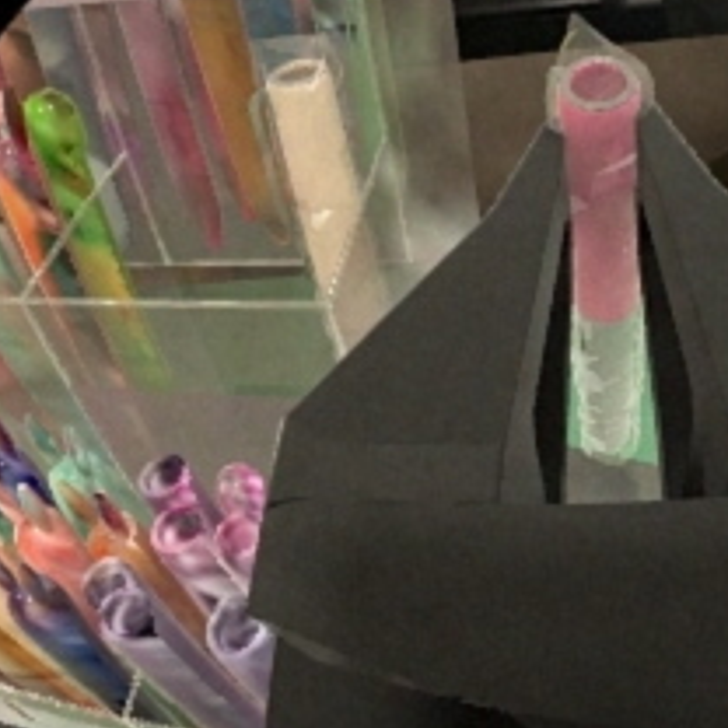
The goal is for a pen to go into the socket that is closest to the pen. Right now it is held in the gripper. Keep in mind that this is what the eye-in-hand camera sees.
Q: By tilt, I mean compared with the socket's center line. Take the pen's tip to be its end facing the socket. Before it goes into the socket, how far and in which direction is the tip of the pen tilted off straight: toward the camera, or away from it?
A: 17° away from the camera
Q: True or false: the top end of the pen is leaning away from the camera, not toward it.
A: False
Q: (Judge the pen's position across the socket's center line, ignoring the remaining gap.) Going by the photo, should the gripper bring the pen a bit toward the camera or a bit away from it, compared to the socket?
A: A bit toward the camera, 3.0 mm.
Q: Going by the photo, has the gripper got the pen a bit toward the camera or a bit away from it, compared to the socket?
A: A bit away from the camera, 3.0 mm.
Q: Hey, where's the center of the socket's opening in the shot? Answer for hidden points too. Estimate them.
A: (612, 495)
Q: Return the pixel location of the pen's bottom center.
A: (610, 439)
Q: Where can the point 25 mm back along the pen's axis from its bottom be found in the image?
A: (609, 404)
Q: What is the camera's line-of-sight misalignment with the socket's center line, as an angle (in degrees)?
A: 34
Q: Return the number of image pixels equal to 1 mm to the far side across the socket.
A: 2.7
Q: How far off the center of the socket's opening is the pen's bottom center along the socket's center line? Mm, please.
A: 24.2 mm
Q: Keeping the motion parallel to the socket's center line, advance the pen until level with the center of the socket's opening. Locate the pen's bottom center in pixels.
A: (611, 487)
